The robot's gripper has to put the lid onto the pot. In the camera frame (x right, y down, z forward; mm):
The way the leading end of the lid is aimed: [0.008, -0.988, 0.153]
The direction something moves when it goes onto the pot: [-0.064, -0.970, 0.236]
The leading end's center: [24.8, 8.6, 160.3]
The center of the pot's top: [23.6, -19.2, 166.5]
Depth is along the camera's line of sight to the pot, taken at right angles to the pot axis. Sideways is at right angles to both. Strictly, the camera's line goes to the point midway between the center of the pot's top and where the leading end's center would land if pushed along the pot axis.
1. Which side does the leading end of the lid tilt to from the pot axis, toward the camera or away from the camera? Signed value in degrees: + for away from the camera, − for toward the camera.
-4

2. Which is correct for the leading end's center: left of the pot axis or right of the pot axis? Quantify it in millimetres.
left, 0.8 mm

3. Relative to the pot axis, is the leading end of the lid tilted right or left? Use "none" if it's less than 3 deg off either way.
right
